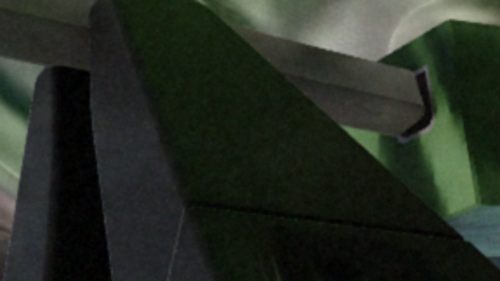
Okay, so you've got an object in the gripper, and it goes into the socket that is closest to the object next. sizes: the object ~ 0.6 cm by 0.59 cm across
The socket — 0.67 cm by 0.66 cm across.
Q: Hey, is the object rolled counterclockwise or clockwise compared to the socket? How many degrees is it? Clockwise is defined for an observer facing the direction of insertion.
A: Counterclockwise, 14.1°

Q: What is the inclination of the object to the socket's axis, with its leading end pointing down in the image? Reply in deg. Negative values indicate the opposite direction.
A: 6.3

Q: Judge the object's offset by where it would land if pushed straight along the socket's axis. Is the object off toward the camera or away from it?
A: toward

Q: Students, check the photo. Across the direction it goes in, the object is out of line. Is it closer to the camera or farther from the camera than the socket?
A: Closer

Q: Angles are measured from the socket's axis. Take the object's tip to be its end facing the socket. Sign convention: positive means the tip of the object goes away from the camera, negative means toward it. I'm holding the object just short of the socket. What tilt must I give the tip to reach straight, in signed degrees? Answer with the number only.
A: -4.8

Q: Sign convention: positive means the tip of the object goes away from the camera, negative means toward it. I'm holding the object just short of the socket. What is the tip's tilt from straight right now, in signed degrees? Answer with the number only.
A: 4.8

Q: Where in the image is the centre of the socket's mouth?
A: (412, 106)

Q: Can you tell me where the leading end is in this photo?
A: (408, 107)

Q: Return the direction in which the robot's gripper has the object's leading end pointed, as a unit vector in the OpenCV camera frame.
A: [0.68, 0.16, 0.71]

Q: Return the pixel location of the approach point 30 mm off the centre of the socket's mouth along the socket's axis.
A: (181, 88)

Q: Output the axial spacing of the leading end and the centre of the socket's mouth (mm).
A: 2 mm

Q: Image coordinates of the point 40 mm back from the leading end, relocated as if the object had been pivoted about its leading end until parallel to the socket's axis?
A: (76, 82)

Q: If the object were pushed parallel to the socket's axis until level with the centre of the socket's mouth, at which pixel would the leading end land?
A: (421, 108)
